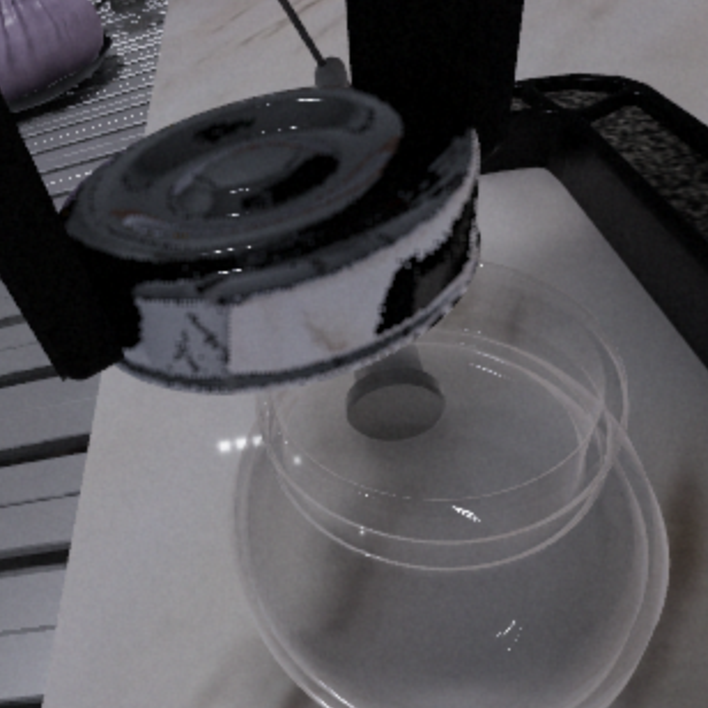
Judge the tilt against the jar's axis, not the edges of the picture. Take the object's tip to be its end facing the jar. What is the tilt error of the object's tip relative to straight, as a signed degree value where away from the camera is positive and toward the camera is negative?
-4°
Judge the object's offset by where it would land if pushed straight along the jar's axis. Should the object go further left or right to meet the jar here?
right
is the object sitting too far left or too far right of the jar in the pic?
too far left
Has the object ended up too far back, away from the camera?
Yes
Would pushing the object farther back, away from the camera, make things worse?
Yes
